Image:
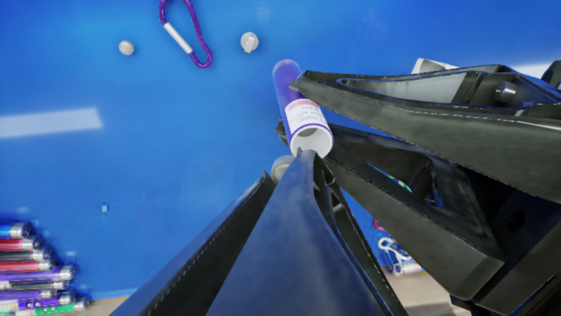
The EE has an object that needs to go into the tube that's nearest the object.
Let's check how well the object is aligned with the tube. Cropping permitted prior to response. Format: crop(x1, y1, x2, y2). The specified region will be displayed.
crop(210, 90, 370, 250)
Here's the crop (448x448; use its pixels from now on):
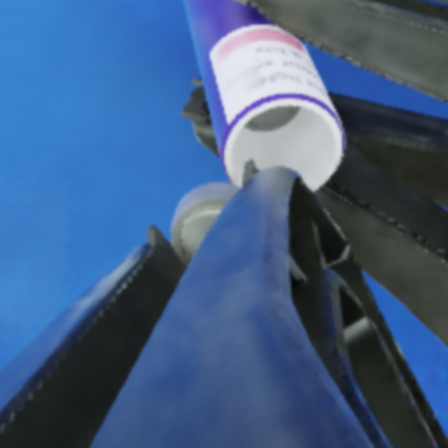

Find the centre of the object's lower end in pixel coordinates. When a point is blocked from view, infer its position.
(221, 223)

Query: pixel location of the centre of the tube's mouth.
(283, 151)

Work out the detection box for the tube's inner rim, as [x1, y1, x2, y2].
[231, 104, 335, 195]

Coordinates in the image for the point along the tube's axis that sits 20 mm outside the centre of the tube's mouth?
(327, 271)

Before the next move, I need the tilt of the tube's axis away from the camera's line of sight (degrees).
32

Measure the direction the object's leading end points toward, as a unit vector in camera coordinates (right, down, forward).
[0.11, -0.46, 0.88]

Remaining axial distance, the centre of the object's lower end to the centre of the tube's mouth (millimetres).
10.9 mm

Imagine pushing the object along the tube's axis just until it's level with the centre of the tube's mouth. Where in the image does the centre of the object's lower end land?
(207, 162)

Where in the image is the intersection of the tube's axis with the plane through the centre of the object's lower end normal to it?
(305, 210)

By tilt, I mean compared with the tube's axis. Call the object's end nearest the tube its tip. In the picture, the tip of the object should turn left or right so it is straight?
left

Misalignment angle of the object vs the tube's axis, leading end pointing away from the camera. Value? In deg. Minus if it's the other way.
9

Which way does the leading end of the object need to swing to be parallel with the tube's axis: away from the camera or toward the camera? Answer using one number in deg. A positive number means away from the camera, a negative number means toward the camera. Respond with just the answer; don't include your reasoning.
-9
